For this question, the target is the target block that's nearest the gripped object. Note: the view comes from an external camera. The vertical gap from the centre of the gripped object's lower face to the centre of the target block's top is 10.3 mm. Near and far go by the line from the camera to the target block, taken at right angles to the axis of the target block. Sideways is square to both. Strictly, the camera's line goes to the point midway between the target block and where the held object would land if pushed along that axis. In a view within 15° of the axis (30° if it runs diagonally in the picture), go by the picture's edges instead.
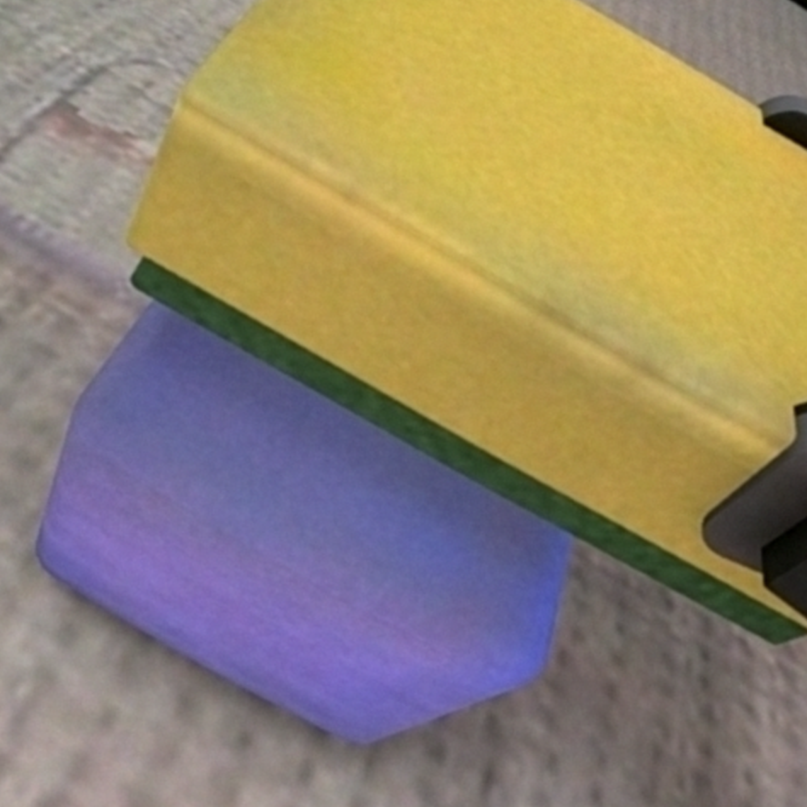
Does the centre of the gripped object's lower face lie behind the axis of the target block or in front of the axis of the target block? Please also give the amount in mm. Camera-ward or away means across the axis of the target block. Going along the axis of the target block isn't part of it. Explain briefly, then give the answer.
Lower end at (500, 304), target block at (388, 369)
Gap along the axis ≈ 10.3 mm
Pushed straight on, it lands at (465, 344)
Its miss has a component of 67.4 px away from the viewer
Scale that way ≈ 4.27 px/mm
Offset = 67.4 / 4.27 = 15.8 mm
Final answer: behind, 15.8 mm

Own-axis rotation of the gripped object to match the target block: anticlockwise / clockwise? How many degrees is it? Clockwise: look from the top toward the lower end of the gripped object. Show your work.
Across its lower end, its midline runs from (223, 145) to (768, 458)
Matched to the target block, that would run from (228, 138) to (769, 468)
So it's rolled about 2° anticlockwise
Final answer: clockwise, 2 degrees

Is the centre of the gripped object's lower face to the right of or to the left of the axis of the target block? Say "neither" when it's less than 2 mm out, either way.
right

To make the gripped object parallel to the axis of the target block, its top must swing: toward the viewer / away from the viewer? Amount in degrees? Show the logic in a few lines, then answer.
Lower end at (500, 304)
20 mm back along its center line: (584, 214)
If it were straight, that would be at (583, 211)
The difference has a component of 1.4 px toward the viewer
At about 3.73 px/mm, that's 1.4 / 3.73 = 0.4 mm
Its top leans asin(0.4 / 20) = 1° that way, so its lower end points away from the viewer
Final answer: away, 1 degree
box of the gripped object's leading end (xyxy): [116, 50, 781, 655]
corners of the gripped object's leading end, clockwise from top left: (297, 50), (760, 320), (781, 655), (116, 282)
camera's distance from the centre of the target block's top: 12.3 cm
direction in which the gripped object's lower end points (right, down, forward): [-0.34, 0.54, 0.76]
